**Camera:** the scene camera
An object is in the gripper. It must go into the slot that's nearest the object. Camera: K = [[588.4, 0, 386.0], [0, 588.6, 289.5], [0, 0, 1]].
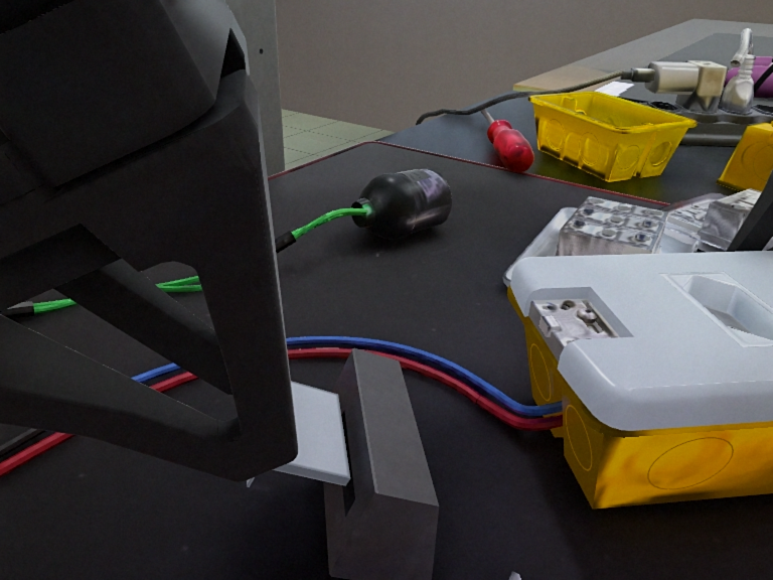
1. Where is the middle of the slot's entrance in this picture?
[344, 459]
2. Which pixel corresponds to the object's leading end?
[341, 436]
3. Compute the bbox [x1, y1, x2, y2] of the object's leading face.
[334, 394, 350, 485]
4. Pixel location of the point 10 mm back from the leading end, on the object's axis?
[303, 426]
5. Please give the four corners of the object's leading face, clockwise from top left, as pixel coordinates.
[338, 394], [350, 478], [345, 485], [334, 401]
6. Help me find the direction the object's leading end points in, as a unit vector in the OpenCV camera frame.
[0.87, 0.32, 0.38]
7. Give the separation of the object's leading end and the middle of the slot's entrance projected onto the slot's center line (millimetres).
4 mm
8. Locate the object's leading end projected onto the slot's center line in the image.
[330, 455]
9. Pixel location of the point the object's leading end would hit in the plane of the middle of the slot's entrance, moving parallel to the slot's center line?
[356, 440]
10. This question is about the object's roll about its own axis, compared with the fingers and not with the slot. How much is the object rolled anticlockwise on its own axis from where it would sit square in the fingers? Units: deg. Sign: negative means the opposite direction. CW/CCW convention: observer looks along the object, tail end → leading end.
1
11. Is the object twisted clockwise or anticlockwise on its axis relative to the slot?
Clockwise
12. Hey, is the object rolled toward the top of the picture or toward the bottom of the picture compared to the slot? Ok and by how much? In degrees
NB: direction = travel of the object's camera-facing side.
Down, 3 degrees
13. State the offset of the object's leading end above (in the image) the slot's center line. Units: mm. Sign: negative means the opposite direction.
5
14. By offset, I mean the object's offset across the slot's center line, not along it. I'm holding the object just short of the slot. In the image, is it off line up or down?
up
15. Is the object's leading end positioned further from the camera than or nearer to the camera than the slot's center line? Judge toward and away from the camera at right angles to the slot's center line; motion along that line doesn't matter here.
Nearer
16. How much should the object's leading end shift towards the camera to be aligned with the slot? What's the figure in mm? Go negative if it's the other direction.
-6
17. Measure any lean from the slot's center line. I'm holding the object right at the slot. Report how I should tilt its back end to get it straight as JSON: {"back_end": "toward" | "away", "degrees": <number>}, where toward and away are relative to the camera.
{"back_end": "away", "degrees": 5}
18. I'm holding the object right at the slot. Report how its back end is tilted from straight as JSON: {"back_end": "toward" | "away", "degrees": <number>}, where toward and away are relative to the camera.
{"back_end": "toward", "degrees": 5}
